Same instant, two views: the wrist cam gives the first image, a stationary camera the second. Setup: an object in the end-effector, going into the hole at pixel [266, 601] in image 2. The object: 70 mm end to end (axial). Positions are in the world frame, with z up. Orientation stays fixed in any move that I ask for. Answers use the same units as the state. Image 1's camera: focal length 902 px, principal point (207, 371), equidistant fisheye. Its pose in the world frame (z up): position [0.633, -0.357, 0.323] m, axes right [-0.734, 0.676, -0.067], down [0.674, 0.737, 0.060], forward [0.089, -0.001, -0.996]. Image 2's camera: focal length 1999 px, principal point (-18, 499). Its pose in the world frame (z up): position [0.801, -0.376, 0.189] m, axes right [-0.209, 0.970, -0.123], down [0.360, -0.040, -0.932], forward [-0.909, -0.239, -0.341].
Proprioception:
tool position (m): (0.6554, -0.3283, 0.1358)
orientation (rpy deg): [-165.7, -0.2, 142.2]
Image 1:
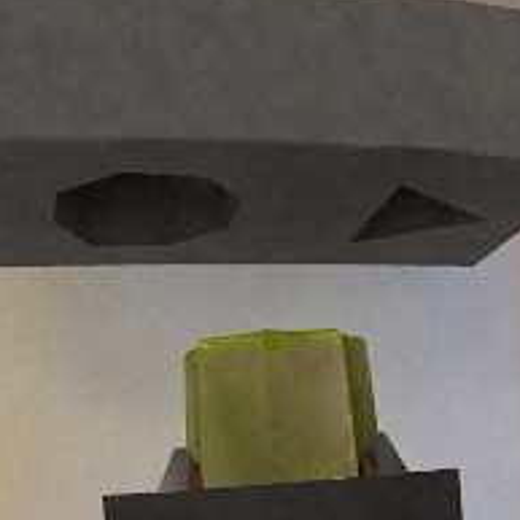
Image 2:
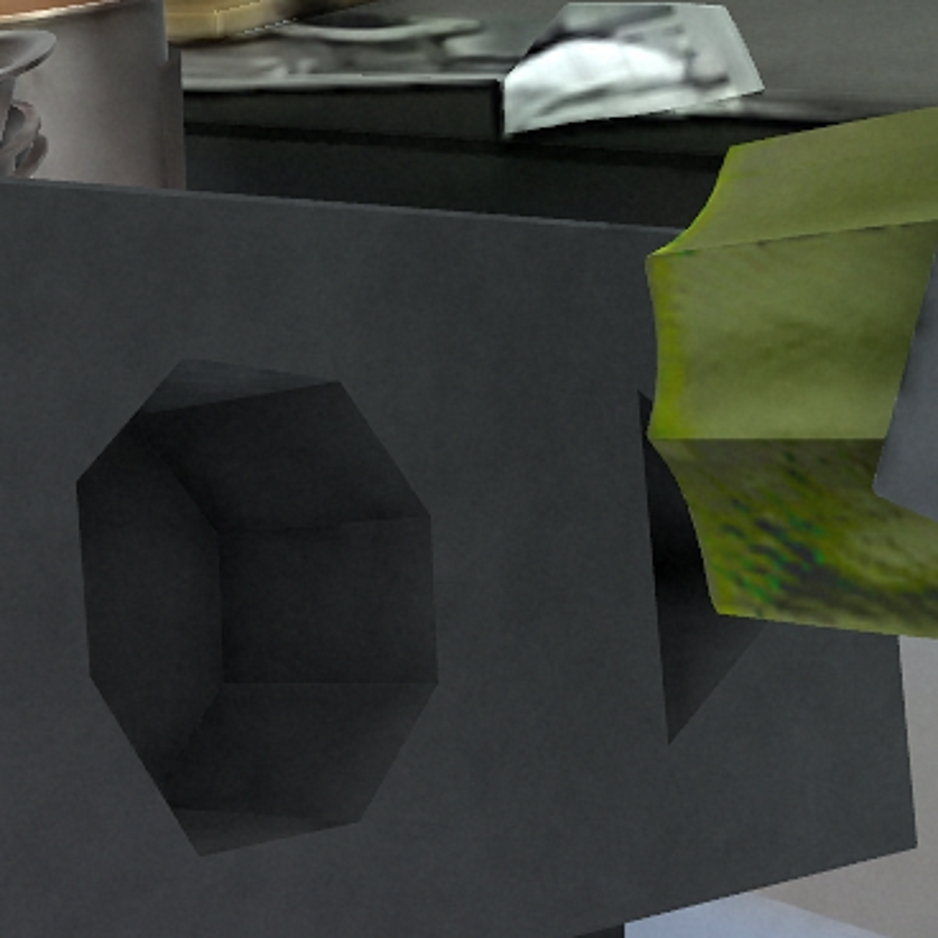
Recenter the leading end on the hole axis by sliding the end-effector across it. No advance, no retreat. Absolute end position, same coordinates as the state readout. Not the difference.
(0.6775, -0.3423, 0.1281)

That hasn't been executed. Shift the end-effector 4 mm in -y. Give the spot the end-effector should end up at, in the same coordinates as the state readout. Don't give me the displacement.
(0.6554, -0.3323, 0.1358)
